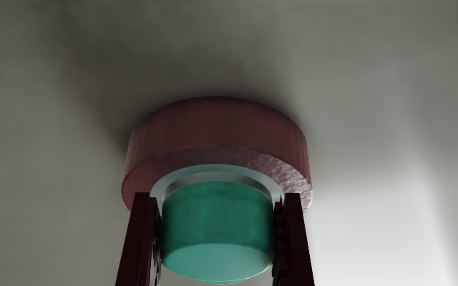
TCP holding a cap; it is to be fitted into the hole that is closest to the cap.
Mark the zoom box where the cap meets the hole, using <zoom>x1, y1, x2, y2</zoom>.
<zoom>110, 46, 350, 286</zoom>
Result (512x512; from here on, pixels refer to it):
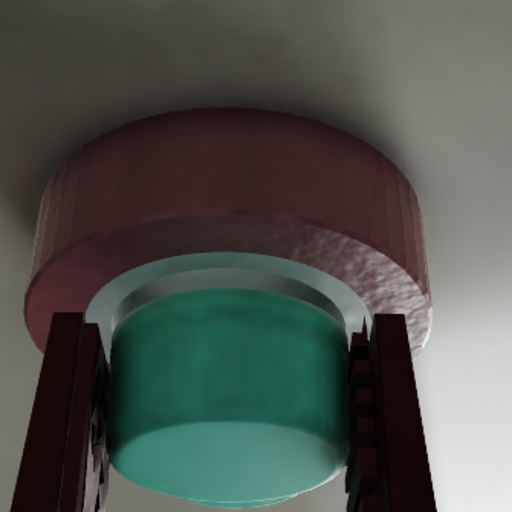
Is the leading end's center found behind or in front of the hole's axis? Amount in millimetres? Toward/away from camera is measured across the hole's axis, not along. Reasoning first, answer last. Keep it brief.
Leading end at (230, 347), hole at (228, 332)
Gap along the axis ≈ 8.8 mm
Pushed straight in, it lands at (231, 294)
Its miss has a component of 38.2 px toward the viewer
Scale that way ≈ 3.43 px/mm
Offset = 38.2 / 3.43 = 11.1 mm
So: 11.1 mm in front
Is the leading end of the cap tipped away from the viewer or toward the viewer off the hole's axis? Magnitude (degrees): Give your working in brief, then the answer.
If it were straight, the cap would be seen about 61° from end-on
It's seen about 63° from end-on
Its rear end leans 63 - 61 = 2° away from the viewer, so its leading end points toward the viewer
So: 2° toward
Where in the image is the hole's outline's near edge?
(230, 268)
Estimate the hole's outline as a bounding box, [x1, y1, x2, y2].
[111, 268, 344, 386]
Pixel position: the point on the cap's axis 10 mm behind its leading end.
(228, 413)
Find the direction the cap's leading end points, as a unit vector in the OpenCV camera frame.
[0.00, -0.82, 0.57]
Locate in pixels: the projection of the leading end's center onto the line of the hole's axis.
(227, 384)
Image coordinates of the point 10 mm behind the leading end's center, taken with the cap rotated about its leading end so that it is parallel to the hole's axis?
(228, 412)
